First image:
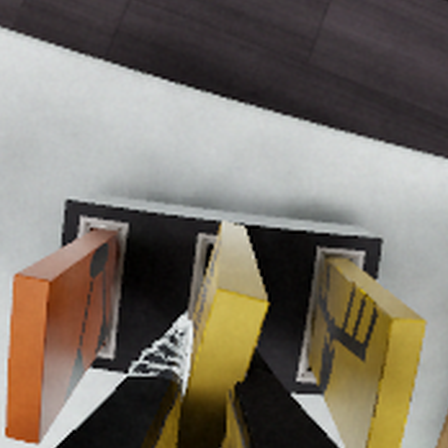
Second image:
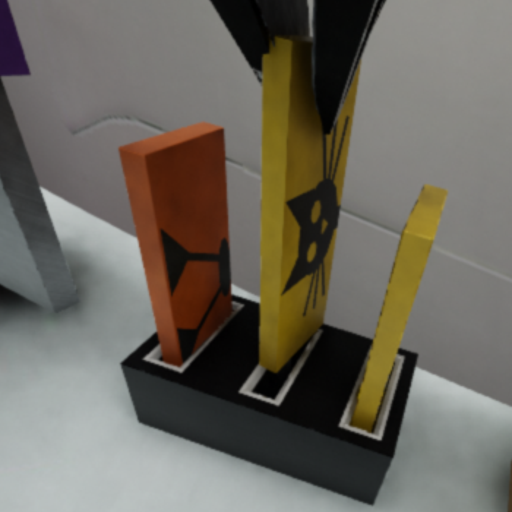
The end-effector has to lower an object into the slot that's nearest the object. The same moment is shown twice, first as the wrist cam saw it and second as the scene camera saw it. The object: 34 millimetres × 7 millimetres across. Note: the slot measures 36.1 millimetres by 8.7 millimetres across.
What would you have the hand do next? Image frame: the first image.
Roll the object 9° counterclockwise, as seen from its rear end. Shift the object 0.9 mm left and 8.0 mm down in the image. Then guide it straight in.
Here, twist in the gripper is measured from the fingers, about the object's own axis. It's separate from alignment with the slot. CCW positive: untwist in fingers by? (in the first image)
+13°
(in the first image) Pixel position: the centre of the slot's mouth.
(213, 306)
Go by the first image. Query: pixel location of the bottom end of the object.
(216, 280)
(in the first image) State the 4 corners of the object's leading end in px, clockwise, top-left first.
(221, 220), (245, 226), (212, 337), (188, 331)
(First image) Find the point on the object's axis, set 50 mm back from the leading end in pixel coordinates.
(213, 327)
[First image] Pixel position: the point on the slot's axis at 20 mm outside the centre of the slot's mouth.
(212, 325)
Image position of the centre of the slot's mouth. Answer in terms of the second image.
(285, 357)
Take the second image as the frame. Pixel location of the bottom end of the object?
(294, 343)
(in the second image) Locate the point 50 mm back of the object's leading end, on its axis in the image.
(304, 216)
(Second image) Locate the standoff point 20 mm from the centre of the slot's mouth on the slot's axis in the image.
(288, 314)
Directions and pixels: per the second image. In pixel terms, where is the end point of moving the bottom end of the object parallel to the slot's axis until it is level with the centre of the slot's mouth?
(293, 344)
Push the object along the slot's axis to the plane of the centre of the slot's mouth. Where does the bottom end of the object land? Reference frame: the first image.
(216, 279)
